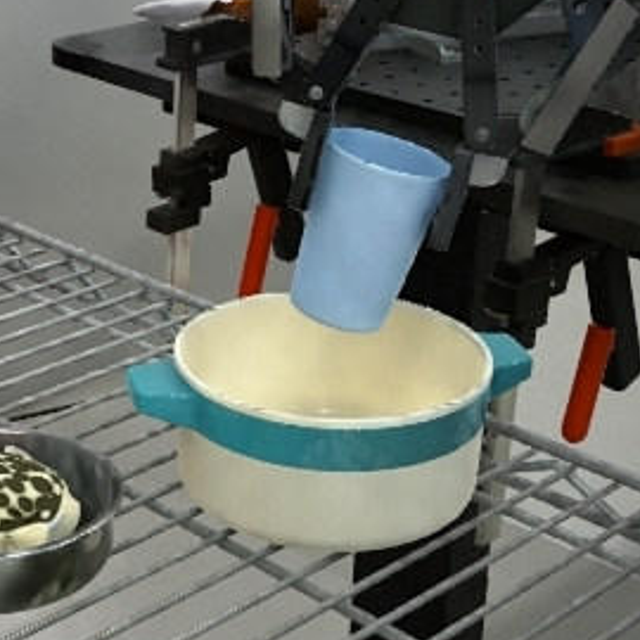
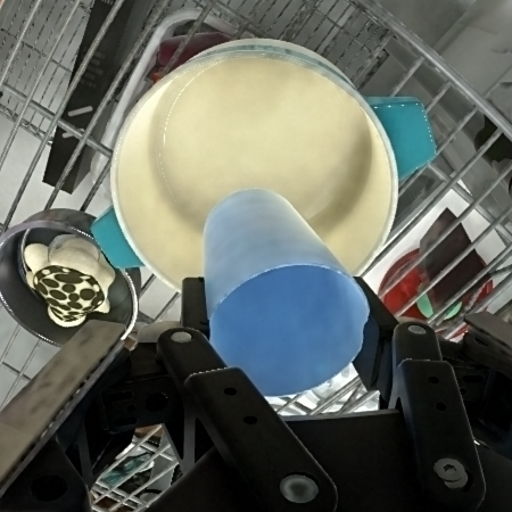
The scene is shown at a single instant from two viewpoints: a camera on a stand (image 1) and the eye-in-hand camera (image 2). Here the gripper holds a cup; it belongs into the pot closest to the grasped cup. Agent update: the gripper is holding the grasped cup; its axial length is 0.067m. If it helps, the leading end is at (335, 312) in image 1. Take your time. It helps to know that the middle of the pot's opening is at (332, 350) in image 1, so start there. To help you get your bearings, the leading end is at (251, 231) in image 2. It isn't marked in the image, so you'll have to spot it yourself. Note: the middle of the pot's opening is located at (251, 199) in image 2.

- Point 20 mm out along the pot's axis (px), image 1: (334, 303)
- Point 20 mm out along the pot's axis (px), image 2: (248, 222)
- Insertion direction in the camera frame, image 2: [0.17, -0.50, 0.85]
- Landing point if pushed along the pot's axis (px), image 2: (254, 209)
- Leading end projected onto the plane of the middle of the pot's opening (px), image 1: (333, 355)

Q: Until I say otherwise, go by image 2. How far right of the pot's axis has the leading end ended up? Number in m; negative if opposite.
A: 0.002

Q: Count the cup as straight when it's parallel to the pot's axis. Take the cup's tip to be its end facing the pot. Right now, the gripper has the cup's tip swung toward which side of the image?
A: Left

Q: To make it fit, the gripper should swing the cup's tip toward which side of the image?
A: Right

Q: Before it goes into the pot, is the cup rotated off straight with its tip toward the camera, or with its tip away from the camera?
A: It's rotated with its tip away from the camera.

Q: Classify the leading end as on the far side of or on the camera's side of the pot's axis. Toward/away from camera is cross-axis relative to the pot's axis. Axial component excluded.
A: Far side

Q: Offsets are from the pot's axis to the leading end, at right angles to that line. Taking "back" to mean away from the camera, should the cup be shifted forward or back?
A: forward

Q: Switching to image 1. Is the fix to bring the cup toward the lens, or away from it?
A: Away from the lens, 5 mm.

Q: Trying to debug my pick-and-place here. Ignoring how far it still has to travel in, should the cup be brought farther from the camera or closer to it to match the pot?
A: Farther

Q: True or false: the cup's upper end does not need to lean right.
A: true
